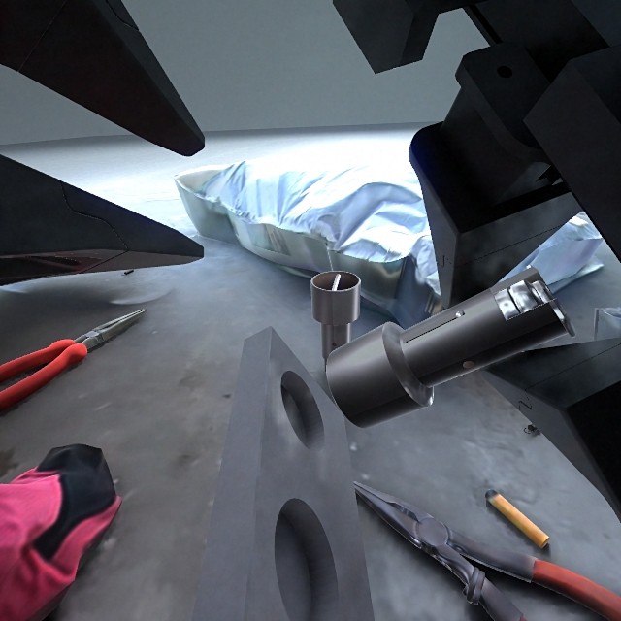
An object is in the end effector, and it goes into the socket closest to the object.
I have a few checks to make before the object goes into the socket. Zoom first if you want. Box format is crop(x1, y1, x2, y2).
crop(240, 200, 620, 580)
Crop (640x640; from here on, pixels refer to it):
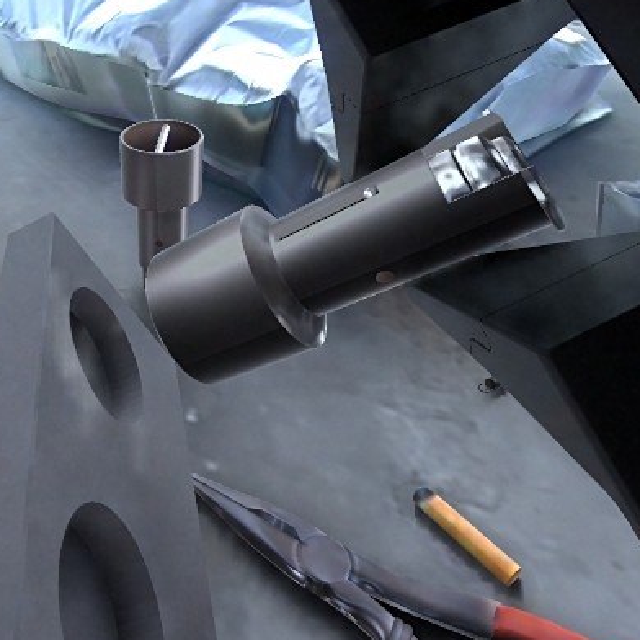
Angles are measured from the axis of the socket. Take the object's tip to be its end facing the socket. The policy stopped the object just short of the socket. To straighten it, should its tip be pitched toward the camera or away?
Its tip should be pitched toward the camera.
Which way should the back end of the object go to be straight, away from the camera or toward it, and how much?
Away from the camera, 16.2 degrees.
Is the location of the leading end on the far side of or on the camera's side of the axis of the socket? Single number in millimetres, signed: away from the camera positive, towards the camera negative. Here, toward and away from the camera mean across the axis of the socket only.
+4.1
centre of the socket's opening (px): [108, 353]
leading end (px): [189, 315]
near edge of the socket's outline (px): [80, 365]
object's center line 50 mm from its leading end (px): [355, 241]
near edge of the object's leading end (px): [155, 330]
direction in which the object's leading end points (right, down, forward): [-0.74, 0.46, 0.50]
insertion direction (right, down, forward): [-0.86, 0.44, 0.24]
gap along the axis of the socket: 25.4 mm
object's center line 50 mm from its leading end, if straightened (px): [360, 240]
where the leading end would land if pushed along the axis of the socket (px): [112, 349]
